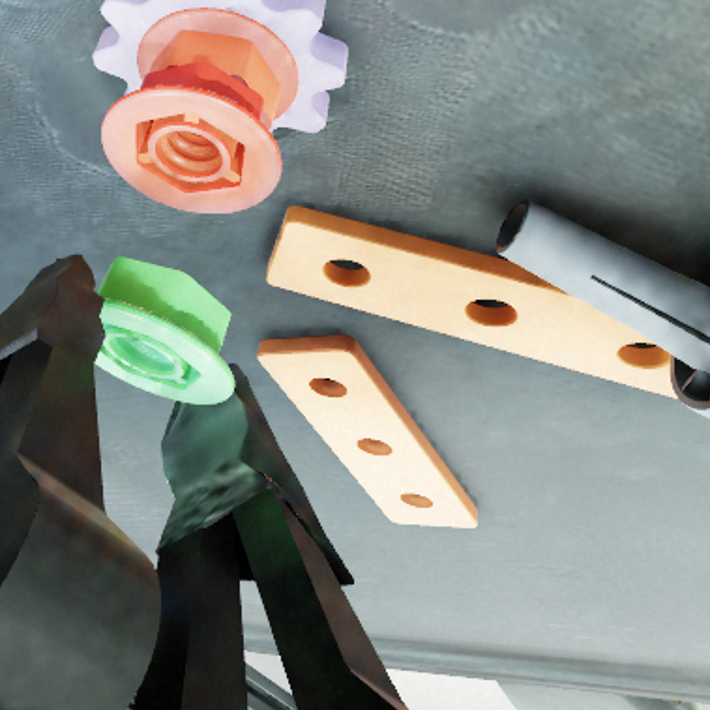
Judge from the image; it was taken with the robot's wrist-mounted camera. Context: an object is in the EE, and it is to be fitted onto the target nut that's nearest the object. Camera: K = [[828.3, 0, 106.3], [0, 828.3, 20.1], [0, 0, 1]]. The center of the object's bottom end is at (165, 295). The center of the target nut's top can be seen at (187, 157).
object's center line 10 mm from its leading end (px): (146, 344)
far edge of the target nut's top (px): (173, 210)
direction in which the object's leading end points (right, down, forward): [0.39, -0.69, 0.61]
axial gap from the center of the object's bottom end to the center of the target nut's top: 16.8 mm
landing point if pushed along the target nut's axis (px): (184, 224)
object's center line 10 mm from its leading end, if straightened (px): (152, 343)
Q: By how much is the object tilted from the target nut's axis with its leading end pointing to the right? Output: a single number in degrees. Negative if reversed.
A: 6
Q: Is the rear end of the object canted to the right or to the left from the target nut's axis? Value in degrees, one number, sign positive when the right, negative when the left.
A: -6
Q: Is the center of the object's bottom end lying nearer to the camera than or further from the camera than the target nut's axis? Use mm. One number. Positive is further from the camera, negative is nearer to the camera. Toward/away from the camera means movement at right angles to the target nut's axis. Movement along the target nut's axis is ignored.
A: 21.3
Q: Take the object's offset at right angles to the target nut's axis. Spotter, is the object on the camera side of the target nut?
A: No
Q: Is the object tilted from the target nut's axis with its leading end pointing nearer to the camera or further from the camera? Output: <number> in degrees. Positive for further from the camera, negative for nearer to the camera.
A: -7
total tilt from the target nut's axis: 9°
